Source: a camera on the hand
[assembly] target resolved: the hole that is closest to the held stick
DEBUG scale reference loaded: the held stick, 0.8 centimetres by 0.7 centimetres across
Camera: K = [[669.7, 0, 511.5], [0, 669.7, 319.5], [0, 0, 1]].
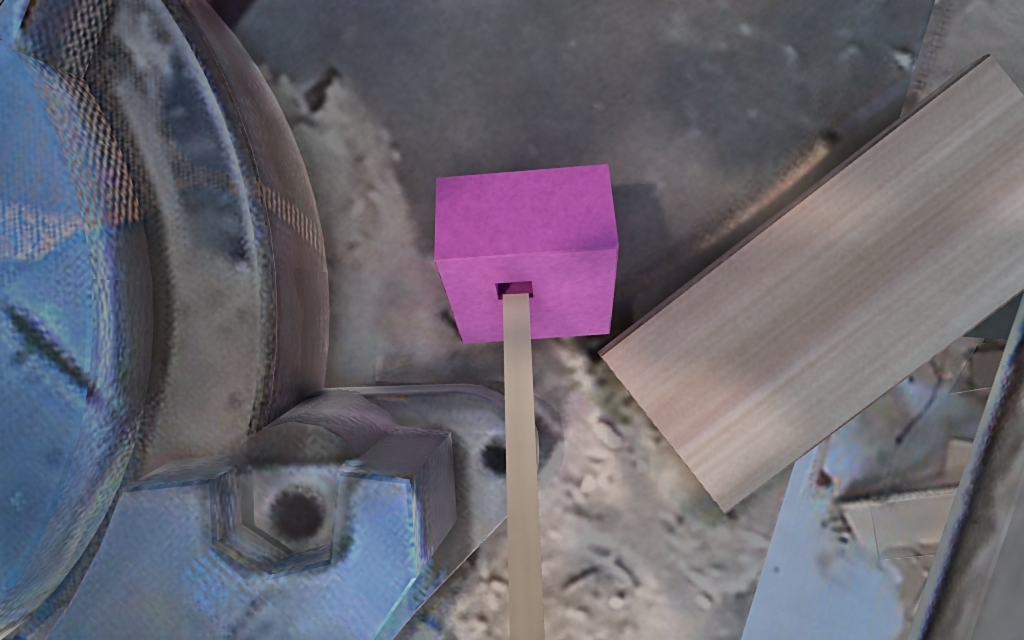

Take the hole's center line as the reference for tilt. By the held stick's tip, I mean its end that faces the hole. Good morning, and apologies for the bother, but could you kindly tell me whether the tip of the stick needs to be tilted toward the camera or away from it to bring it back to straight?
Toward
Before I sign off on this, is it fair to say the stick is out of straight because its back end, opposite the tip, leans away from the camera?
No
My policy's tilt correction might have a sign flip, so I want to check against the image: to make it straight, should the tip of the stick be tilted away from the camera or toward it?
The tip should be tilted toward the camera.
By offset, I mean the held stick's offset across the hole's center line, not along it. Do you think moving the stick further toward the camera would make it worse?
No
